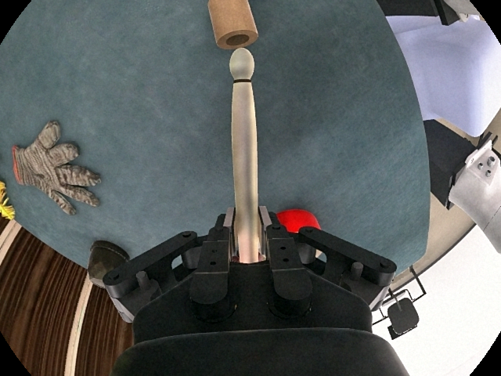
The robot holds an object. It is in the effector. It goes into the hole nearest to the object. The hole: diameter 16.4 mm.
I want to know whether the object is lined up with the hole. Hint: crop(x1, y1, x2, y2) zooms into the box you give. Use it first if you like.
crop(160, 30, 300, 170)
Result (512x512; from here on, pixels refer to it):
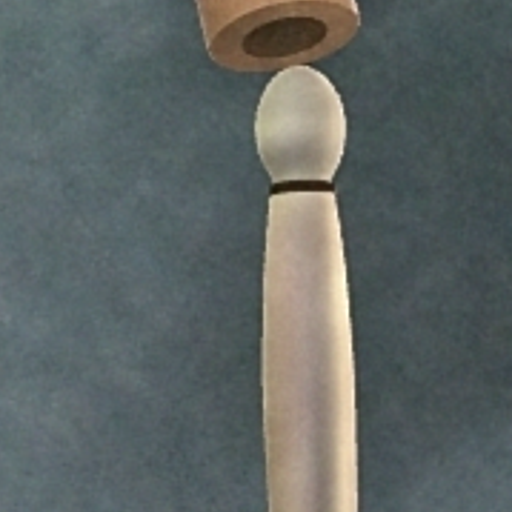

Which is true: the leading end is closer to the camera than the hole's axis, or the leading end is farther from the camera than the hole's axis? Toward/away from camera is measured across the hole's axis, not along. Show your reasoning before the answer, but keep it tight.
Leading end at (298, 67), hole at (284, 38)
Gap along the axis ≈ 12.2 mm
Pushed straight in, it lands at (284, 10)
Its miss has a component of 26.7 px closer to the camera
Scale that way ≈ 2.45 px/mm
Offset = 26.7 / 2.45 = 10.9 mm
Final answer: Closer

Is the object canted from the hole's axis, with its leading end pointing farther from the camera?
No

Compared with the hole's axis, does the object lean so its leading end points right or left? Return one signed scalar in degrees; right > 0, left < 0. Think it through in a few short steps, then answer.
Leading end at (298, 67)
50 mm back along its center line: (307, 346)
If it were straight, that would be at (363, 340)
The difference has a component of 57.9 px left
At about 5.96 px/mm, that's 57.9 / 5.96 = 9.7 mm
Its tail end leans asin(9.7 / 50) = 11° that way, so its leading end points right
Final answer: 11
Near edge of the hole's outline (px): (279, 18)
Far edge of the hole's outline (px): (289, 55)
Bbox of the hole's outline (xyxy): [240, 16, 327, 58]
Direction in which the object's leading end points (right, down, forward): [-0.03, -0.91, -0.41]
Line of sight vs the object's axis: 74°
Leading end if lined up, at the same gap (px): (298, 91)
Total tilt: 14°
